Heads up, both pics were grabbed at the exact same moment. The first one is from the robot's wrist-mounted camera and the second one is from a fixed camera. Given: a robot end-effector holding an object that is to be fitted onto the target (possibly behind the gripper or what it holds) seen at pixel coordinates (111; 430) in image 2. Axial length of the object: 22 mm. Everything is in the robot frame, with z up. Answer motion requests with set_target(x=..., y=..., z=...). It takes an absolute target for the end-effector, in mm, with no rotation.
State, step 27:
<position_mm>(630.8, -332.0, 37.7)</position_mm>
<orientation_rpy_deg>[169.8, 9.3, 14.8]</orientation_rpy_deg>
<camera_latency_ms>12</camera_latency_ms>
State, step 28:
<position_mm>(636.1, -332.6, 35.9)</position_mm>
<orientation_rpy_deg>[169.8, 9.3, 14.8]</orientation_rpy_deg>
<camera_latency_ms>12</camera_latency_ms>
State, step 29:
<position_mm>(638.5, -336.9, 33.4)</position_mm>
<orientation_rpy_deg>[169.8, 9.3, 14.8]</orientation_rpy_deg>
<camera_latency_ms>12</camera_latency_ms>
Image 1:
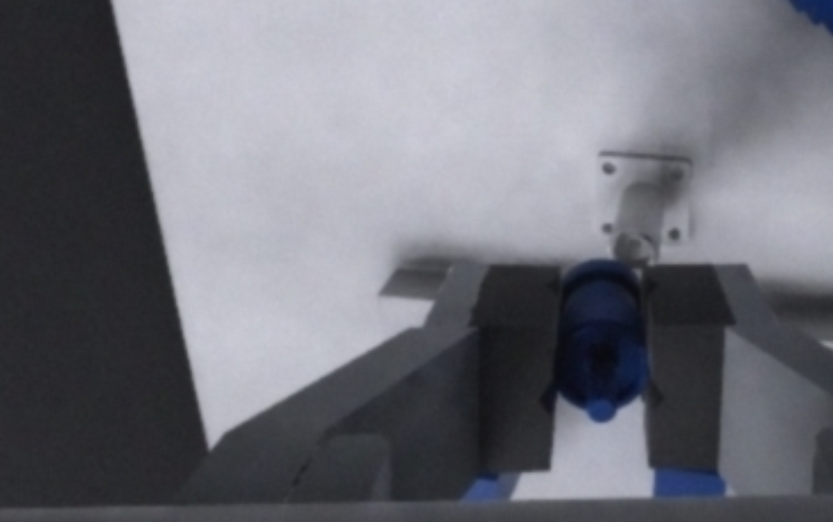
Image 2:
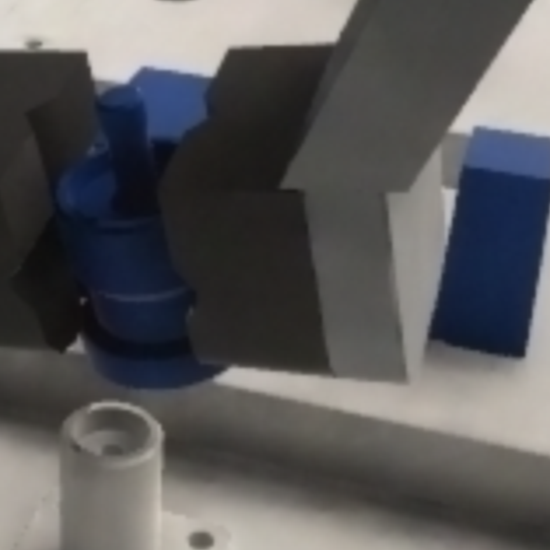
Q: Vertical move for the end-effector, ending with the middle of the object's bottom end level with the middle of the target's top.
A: set_target(x=638.5, y=-336.9, z=24.9)
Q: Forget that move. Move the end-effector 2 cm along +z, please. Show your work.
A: Now at (638.5, -336.9, 33.4)
Move by (0.0, 0.0, 20.0)
x: 638.5 + 0.0 = 638.5
y: -336.9 + 0.0 = -336.9
z: 33.4 + 20.0 = 53.4
Final answer: set_target(x=638.5, y=-336.9, z=53.4)
